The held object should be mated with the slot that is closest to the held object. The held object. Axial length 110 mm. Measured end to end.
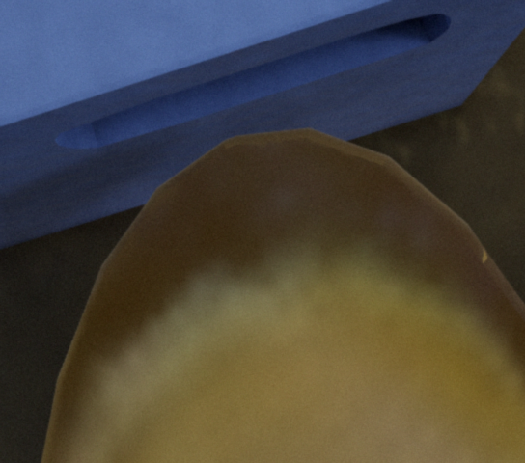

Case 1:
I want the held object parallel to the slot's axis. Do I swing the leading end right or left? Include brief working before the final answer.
Leading end at (271, 132)
30 mm back along its center line: (300, 412)
If it were straight, that would be at (353, 401)
The difference has a component of 54.7 px left
At about 9.42 px/mm, that's 54.7 / 9.42 = 5.8 mm
Its back end leans asin(5.8 / 30) = 11° that way, so its leading end points right
Answer: left
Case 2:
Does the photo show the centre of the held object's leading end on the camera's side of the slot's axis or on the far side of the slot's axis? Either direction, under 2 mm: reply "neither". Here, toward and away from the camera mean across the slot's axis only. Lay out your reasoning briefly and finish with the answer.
Leading end at (271, 132), slot at (253, 85)
Gap along the axis ≈ 6.1 mm
Pushed straight in, it lands at (255, 78)
Its miss has a component of 6.0 px towards the camera
Scale that way ≈ 2.32 px/mm
Offset = 6.0 / 2.32 = 2.6 mm
Answer: camera's side
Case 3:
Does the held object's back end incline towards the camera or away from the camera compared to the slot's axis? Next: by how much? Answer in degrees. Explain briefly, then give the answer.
If it were straight, the held object would be seen about 80° from end-on
It's seen about 80° from end-on
Its back end leans 80 - 80 = 0°
Answer: 0°
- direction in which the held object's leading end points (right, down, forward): [-0.10, -0.99, 0.03]
